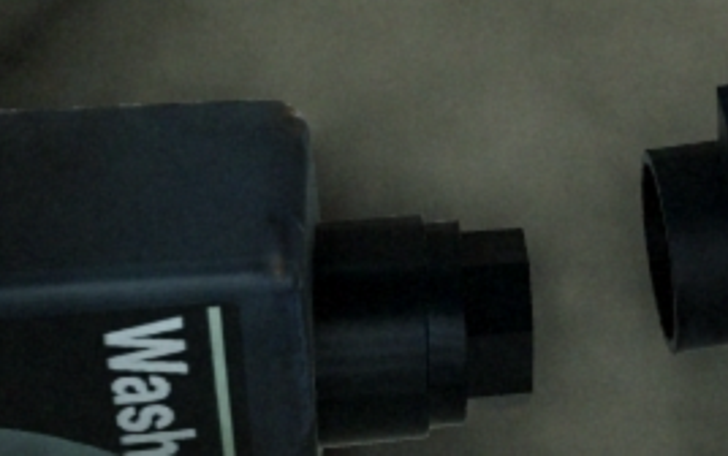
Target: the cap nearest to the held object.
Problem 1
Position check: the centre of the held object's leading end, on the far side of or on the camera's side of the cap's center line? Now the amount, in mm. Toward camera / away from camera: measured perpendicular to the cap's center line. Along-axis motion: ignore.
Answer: Unclear from this view: somewhere between 13 mm to the camera's side and 2 mm to the far side. A closer look or another angle would help.

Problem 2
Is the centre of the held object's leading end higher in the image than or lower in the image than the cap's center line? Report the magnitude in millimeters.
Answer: lower, 6 mm

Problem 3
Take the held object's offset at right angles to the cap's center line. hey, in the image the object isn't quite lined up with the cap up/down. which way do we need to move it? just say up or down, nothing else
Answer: up

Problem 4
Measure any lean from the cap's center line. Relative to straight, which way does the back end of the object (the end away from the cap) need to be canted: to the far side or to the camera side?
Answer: Far side
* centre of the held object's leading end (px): (525, 316)
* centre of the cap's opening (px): (657, 251)
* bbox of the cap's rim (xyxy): [642, 162, 674, 340]
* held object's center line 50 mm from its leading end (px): (158, 346)
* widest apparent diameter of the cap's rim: 180 px
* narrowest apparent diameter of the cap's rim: 21 px
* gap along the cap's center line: 21 mm
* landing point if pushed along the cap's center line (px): (665, 293)
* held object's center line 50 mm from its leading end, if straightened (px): (162, 375)
